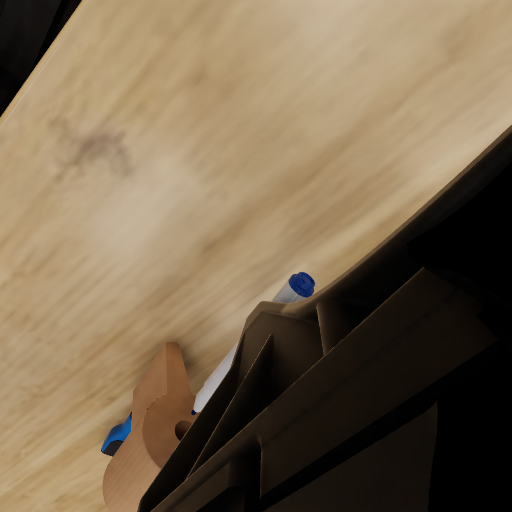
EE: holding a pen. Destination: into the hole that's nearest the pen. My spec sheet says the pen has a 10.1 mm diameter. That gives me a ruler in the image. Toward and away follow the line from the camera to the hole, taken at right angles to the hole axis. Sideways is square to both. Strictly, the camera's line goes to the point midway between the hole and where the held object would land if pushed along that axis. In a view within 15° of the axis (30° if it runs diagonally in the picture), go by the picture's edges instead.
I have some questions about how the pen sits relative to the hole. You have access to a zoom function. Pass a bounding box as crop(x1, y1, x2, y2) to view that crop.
crop(160, 360, 270, 470)
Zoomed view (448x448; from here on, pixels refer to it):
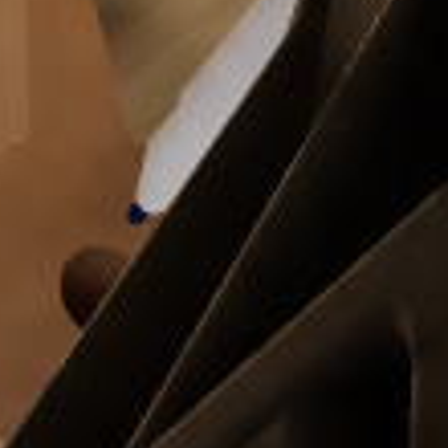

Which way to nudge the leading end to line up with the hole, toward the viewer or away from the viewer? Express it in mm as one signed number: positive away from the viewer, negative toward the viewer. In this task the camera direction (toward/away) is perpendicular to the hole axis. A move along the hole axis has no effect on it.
-2.6

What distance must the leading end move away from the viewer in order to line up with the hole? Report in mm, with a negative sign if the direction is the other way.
-2.6

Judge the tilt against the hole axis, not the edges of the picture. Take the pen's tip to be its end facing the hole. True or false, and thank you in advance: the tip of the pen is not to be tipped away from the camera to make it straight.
True

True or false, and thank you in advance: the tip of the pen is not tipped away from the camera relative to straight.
False

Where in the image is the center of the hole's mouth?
(104, 291)

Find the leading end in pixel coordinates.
(133, 218)

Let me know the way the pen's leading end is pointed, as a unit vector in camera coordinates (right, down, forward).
[-0.51, 0.72, 0.47]

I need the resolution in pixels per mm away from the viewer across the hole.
7.3

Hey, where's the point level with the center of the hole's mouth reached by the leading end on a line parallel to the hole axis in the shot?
(99, 260)
